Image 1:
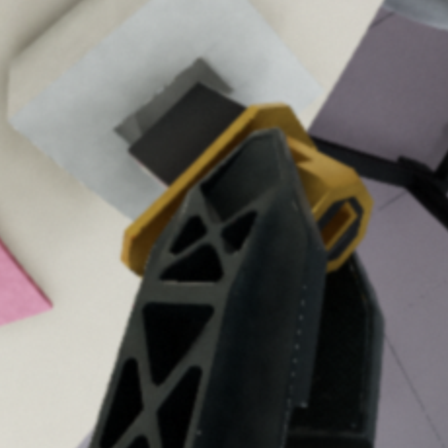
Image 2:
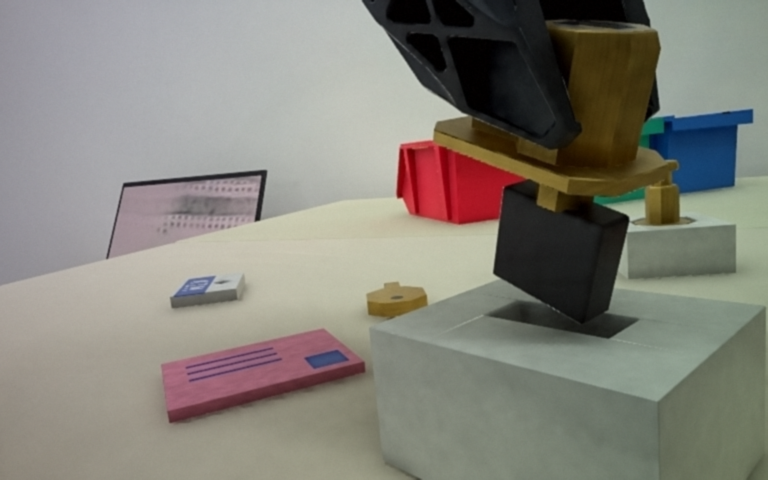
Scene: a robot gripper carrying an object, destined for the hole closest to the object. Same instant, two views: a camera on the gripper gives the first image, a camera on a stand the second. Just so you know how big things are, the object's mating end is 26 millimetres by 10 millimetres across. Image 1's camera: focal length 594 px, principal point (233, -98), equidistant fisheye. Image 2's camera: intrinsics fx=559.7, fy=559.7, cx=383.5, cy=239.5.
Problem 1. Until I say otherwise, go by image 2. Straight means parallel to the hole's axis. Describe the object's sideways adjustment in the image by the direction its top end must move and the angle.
Left, 10.9°
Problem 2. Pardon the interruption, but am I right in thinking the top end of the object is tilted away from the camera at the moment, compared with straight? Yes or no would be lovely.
No
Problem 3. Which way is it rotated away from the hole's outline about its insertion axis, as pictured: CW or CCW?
CW
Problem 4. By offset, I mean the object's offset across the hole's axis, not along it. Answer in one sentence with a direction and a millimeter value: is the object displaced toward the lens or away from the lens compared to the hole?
It is displaced 1.6 mm away from the lens.
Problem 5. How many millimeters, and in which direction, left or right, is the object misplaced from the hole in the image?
2.1 mm, left
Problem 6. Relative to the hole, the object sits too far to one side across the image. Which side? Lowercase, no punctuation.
left
